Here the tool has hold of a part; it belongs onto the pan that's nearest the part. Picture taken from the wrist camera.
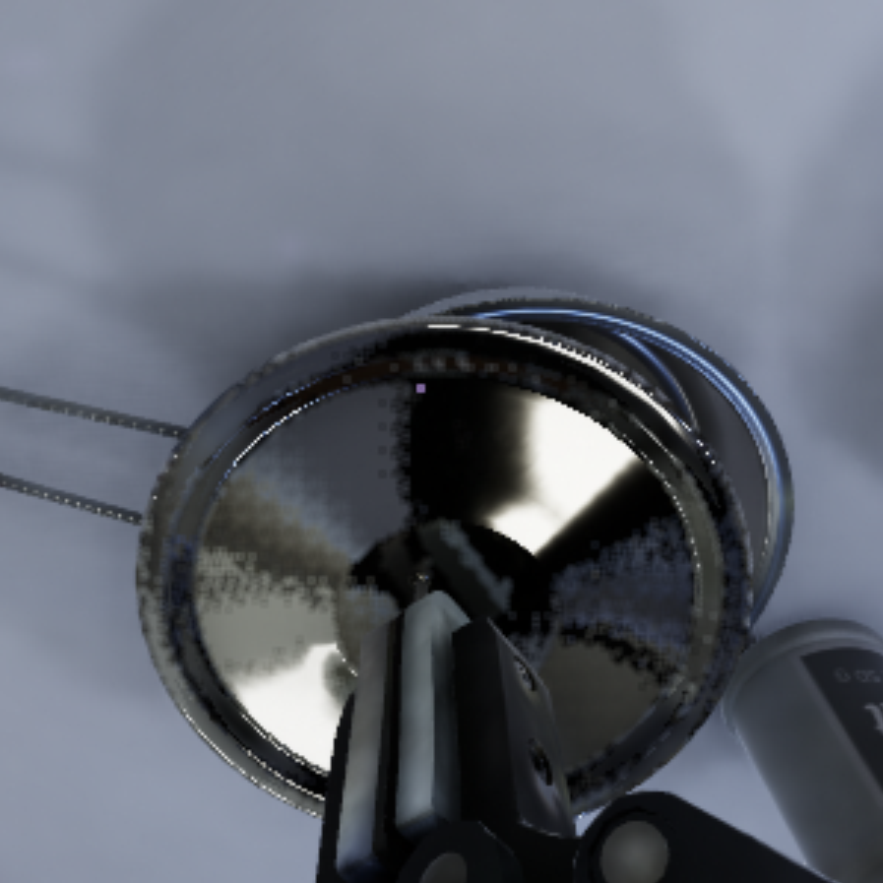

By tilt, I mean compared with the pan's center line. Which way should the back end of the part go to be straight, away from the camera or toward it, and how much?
Away from the camera, 7 degrees.
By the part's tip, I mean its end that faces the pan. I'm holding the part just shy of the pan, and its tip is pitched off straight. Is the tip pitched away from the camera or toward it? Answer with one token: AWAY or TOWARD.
AWAY
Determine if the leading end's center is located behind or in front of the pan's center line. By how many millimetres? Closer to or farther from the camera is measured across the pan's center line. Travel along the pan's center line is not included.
3.7 mm in front
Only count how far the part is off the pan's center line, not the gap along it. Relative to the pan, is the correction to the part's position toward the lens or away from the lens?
Away from the lens
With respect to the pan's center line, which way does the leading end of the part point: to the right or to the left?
Right
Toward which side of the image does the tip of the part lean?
Right
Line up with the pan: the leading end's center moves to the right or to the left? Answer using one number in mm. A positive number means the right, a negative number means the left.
11.1
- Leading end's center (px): x=465, y=604
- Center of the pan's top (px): x=524, y=562
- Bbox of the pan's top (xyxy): [244, 299, 794, 749]
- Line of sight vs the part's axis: 34 degrees
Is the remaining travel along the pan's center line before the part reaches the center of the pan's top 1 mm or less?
No
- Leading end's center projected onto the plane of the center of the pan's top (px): x=461, y=555
